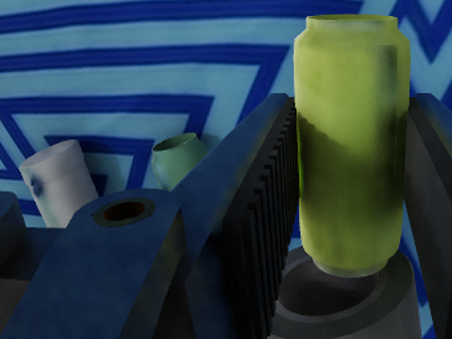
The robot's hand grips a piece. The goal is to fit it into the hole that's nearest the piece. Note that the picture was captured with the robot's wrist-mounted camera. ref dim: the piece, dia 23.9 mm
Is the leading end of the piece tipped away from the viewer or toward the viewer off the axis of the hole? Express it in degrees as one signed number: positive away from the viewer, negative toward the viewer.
1
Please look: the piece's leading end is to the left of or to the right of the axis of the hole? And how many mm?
6.9 mm right
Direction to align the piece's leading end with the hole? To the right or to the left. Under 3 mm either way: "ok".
left
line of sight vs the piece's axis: 57°
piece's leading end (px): [350, 256]
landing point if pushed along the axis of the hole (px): [352, 265]
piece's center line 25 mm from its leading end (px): [351, 159]
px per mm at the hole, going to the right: 4.2
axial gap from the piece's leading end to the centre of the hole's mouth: 2.7 mm
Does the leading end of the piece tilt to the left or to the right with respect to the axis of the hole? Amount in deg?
11° left
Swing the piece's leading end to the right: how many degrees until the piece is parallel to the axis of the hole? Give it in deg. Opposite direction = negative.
11
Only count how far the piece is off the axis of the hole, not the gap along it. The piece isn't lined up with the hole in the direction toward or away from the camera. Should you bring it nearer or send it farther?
Nearer
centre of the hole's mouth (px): [327, 282]
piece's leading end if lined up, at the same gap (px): [324, 273]
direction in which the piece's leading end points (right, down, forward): [0.01, 0.89, 0.47]
